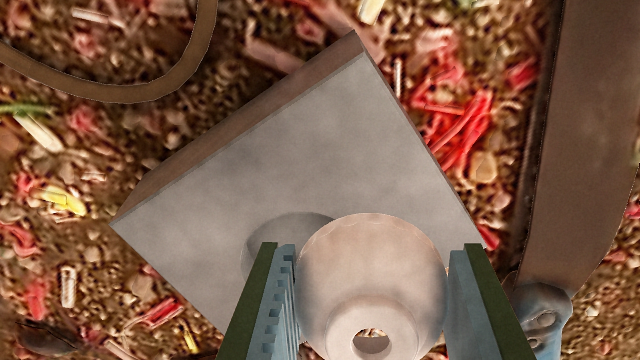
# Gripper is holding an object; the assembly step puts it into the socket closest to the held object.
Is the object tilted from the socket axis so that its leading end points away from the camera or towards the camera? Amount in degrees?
7° away
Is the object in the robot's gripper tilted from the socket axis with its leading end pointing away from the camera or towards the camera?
Away
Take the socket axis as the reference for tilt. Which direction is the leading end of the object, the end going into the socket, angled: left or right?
right
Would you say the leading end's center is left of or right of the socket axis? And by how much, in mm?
17 mm right
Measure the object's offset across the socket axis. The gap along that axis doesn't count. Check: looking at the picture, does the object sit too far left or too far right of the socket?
Too far right
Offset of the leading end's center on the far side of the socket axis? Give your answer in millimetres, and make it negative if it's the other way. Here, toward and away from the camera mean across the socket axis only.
-15
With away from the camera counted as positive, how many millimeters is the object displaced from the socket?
-15 mm
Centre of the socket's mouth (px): x=302, y=265
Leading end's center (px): x=368, y=280
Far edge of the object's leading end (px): x=369, y=342
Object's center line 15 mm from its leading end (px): x=370, y=320
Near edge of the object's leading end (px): x=368, y=211
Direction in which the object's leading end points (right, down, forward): [0.08, -0.34, 0.94]
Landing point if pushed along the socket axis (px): x=359, y=219
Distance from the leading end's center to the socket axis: 23 mm
